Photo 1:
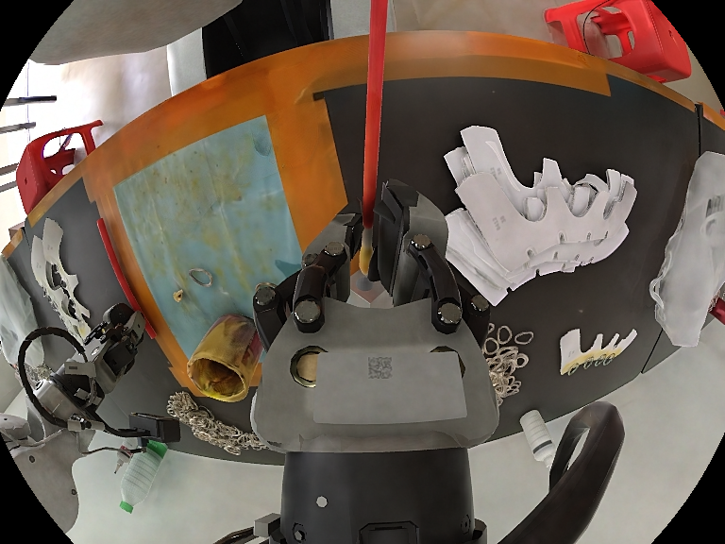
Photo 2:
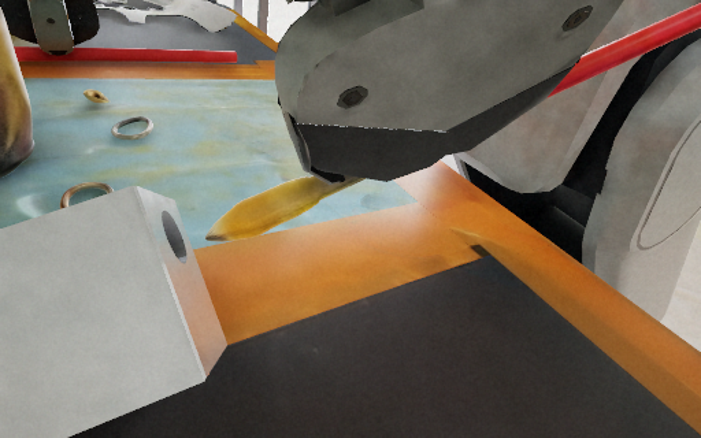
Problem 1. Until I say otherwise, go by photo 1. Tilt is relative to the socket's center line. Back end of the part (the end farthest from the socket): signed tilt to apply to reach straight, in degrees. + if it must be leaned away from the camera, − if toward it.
6.2°

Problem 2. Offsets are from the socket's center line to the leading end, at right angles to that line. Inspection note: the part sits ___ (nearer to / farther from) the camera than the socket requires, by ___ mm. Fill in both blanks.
Farther from, 3.4 mm

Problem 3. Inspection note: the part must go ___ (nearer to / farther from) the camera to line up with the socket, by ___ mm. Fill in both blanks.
Nearer to, 3.4 mm

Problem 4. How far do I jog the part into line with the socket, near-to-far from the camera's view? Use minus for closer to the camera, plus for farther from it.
-3.4 mm
